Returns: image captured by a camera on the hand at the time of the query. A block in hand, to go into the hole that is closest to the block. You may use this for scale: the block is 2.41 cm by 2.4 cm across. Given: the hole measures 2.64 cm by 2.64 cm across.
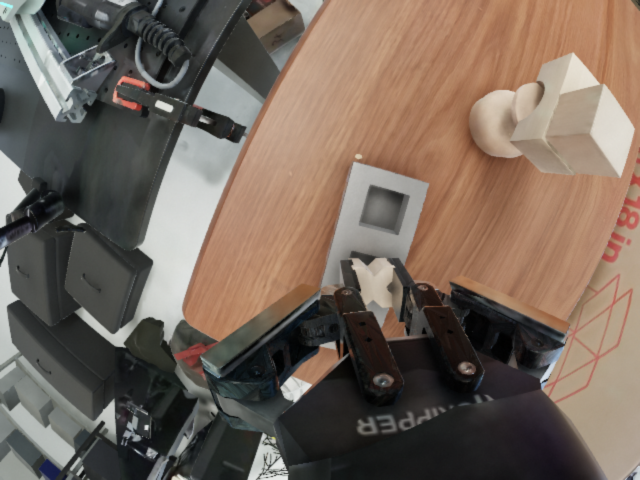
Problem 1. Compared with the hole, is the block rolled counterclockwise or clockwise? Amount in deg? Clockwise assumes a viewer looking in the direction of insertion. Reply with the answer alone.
15° counterclockwise

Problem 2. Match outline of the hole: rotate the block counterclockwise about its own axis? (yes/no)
No

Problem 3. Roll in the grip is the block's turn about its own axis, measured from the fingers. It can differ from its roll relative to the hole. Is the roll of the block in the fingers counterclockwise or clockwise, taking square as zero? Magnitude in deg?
1° clockwise

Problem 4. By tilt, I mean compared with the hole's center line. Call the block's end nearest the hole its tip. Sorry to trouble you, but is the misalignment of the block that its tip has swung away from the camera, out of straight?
Yes

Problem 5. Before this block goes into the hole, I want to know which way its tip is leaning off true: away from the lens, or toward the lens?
Away from the lens

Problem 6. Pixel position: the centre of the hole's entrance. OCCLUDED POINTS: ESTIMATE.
(365, 274)

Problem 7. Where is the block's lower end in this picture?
(366, 276)

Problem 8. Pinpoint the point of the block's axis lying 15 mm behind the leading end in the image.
(370, 283)

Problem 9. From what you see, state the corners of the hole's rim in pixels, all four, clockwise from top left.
(351, 250), (390, 260), (378, 296), (340, 287)

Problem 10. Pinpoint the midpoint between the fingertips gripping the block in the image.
(368, 273)

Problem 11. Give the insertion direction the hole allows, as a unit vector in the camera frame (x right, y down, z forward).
[0.05, -0.24, 0.97]

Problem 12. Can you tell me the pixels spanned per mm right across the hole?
1.5

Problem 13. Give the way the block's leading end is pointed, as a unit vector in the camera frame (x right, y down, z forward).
[0.00, -0.13, 0.99]

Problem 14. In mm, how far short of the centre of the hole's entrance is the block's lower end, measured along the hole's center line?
5.4 mm

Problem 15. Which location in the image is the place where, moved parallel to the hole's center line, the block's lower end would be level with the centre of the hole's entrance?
(365, 273)
